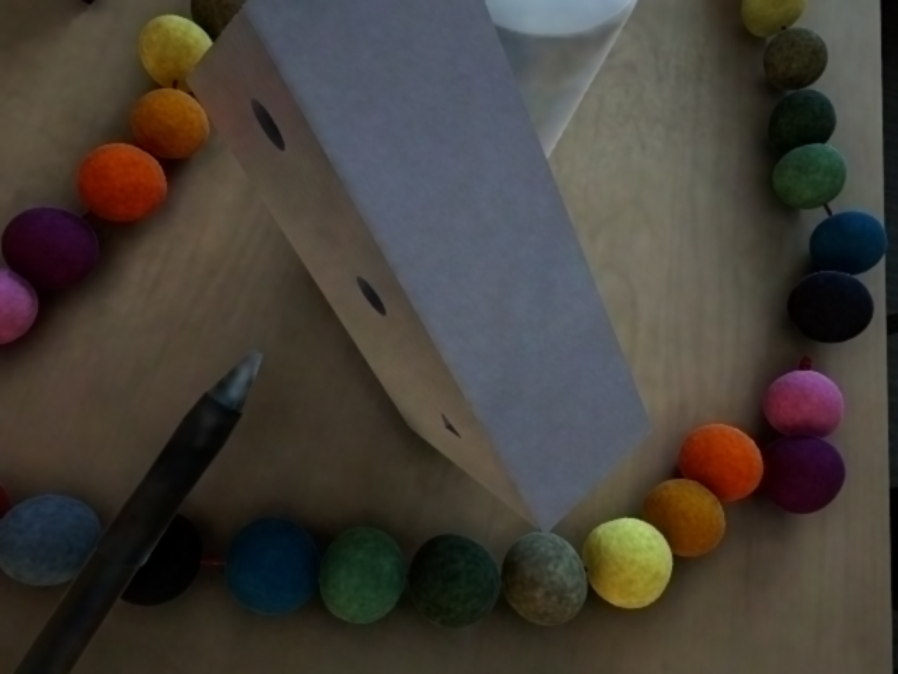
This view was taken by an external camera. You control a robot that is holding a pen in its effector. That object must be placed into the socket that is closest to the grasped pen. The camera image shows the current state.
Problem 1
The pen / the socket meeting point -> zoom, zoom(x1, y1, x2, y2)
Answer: zoom(90, 110, 530, 550)
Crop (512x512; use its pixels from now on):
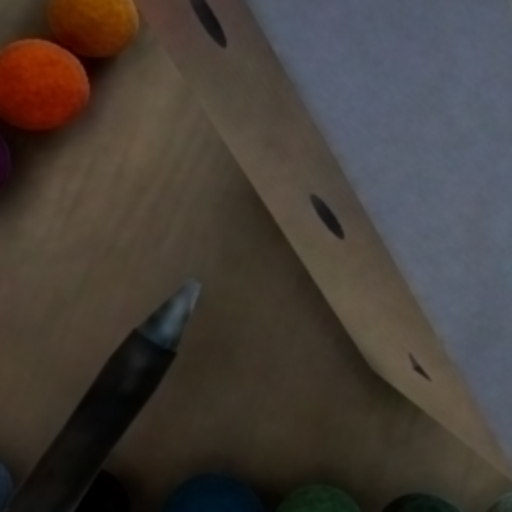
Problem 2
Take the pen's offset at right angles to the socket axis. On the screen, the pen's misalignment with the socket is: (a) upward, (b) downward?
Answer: (a) upward
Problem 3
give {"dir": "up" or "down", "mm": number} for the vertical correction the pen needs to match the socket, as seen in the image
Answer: {"dir": "down", "mm": 4.3}
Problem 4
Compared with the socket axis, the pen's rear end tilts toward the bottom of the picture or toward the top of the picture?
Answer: Down
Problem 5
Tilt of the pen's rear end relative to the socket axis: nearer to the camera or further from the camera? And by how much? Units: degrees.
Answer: Further, 6 deg
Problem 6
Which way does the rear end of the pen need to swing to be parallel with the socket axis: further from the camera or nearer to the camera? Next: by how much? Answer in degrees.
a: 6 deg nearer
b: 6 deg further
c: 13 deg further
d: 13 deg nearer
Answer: a
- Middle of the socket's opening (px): (327, 216)
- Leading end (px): (196, 281)
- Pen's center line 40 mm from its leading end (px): (70, 467)
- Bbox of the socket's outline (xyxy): [309, 193, 344, 239]
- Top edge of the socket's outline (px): (310, 193)
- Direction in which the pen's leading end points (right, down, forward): [0.53, -0.84, 0.13]
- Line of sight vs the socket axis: 77 deg
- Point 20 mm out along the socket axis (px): (243, 275)
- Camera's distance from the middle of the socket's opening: 14.1 cm
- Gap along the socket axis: 27.6 mm
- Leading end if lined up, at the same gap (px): (210, 299)
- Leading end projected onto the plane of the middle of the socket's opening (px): (313, 199)
